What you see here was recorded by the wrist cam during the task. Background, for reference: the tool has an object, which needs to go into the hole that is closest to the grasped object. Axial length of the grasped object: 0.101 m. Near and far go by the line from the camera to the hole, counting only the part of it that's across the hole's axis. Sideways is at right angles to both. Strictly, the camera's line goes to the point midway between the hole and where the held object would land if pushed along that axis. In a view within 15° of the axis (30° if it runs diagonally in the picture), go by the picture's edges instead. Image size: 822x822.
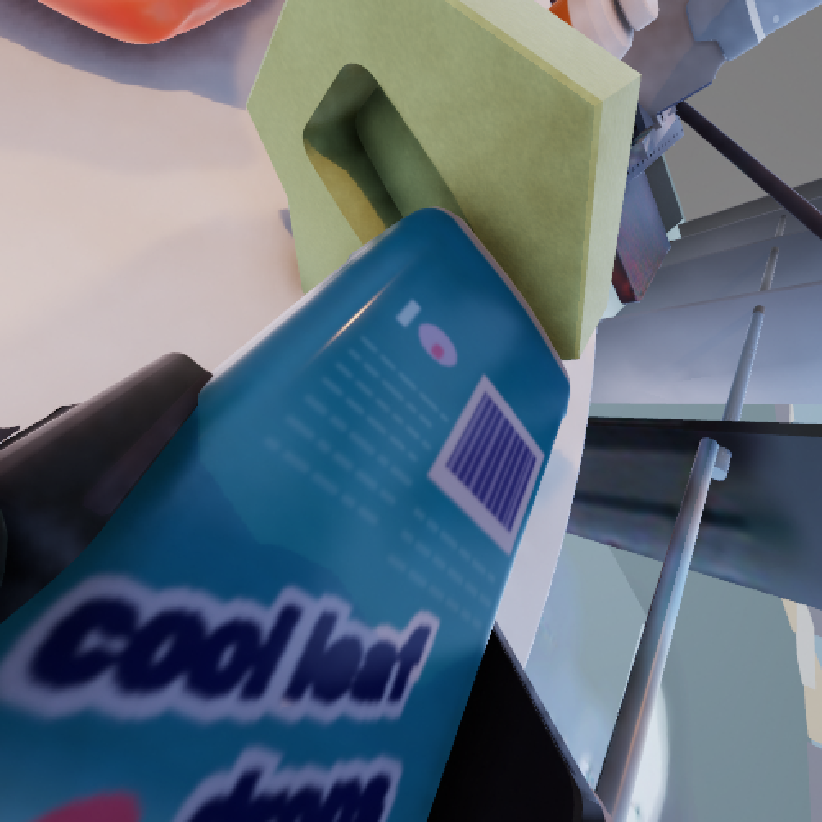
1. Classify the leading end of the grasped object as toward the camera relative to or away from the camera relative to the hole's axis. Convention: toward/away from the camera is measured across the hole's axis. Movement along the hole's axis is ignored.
toward
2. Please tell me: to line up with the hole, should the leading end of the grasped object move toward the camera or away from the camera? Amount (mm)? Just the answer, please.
5 mm away
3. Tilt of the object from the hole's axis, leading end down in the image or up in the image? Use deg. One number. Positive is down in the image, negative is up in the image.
-6
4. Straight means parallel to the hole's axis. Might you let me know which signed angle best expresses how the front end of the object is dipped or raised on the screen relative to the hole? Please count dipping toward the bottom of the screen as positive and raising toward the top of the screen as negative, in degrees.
-6°
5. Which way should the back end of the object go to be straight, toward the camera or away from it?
Away from the camera, by 3°.
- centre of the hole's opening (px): [403, 228]
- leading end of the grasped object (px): [477, 312]
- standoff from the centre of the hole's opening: 4 mm
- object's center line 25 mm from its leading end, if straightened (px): [416, 379]
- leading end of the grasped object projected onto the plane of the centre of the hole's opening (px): [485, 304]
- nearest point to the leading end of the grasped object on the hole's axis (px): [394, 234]
